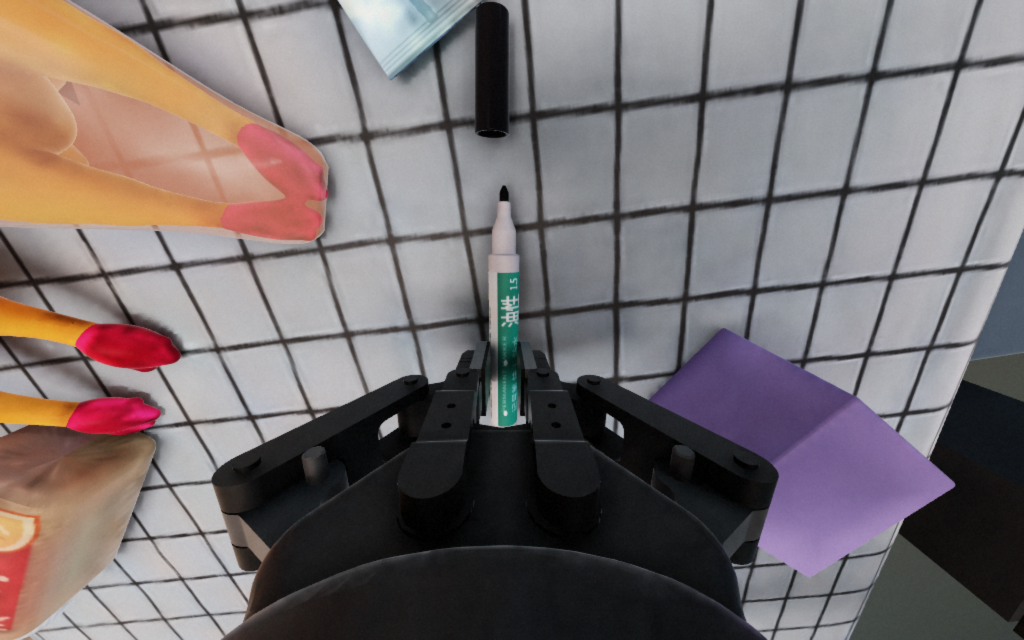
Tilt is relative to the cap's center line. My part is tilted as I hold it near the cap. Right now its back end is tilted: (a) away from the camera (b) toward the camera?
b
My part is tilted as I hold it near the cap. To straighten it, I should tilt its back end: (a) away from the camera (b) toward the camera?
a
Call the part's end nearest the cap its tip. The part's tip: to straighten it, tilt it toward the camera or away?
Toward, by 6.0°.
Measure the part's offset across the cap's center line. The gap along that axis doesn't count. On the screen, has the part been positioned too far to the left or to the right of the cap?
It has been positioned too far to the right.
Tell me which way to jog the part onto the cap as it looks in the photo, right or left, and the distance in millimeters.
Left, 5.5 millimeters
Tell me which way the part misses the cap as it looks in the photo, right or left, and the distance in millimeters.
Right, 5.5 millimeters
